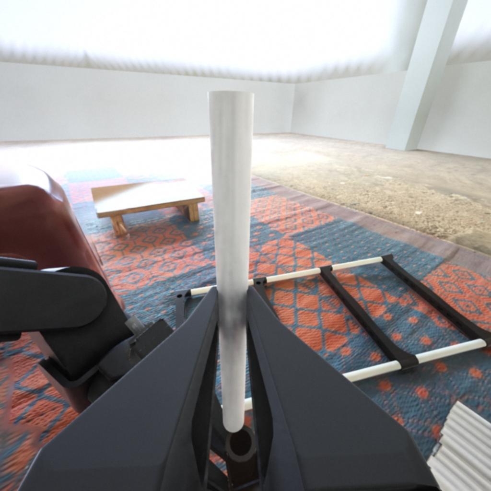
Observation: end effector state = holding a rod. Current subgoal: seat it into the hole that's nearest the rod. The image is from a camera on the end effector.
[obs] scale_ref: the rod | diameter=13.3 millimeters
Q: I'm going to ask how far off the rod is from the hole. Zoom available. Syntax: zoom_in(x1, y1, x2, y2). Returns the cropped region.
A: zoom_in(170, 350, 290, 470)
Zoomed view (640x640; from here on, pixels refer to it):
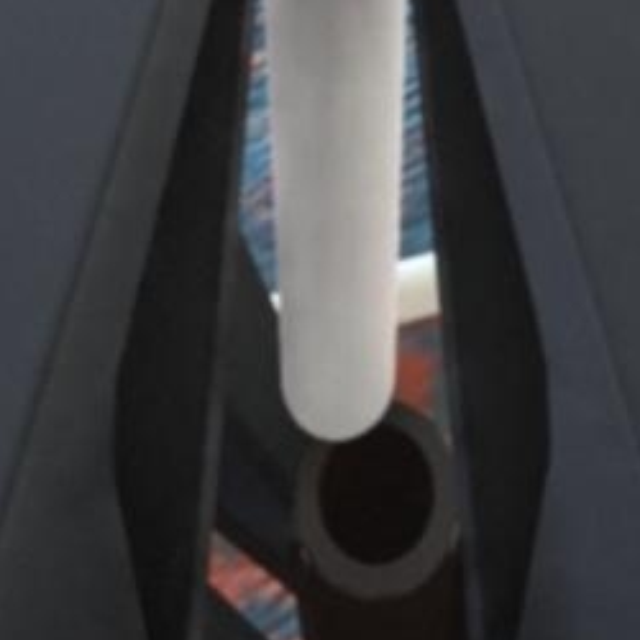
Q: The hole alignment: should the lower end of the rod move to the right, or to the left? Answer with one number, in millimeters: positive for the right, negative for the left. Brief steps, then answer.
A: Leading end at (338, 375), hole at (376, 491)
Gap along the axis ≈ 6.4 mm
Pushed straight in, it lands at (338, 401)
Its miss has a component of 36.9 px to the left
Scale that way ≈ 8.41 px/mm
Offset = 36.9 / 8.41 = 4.4 mm
Answer: 4.4
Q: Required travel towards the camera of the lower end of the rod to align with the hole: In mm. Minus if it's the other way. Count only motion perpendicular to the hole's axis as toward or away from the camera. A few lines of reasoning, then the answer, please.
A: Leading end at (338, 375), hole at (376, 491)
Gap along the axis ≈ 6.4 mm
Pushed straight in, it lands at (338, 401)
Its miss has a component of 91.5 px further from the camera
Scale that way ≈ 9.92 px/mm
Offset = 91.5 / 9.92 = 9.2 mm
Answer: 9.2
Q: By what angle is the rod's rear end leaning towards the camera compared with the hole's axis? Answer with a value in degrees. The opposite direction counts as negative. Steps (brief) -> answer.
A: If it were straight, the rod would be seen about 24° from end-on
It's seen about 26° from end-on
Its rear end leans 26 - 24 = 2° further from the camera, so its leading end points nearer to the camera
Answer: -2
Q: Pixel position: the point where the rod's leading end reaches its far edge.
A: (338, 314)
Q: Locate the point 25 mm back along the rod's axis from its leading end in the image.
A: (337, 253)
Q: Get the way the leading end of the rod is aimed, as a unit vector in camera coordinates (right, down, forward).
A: [-0.02, 0.88, 0.47]
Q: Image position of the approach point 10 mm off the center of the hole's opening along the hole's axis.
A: (376, 450)
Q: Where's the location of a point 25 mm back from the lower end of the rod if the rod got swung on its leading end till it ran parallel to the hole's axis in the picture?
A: (335, 260)
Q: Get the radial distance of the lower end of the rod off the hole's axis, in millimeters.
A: 10.2
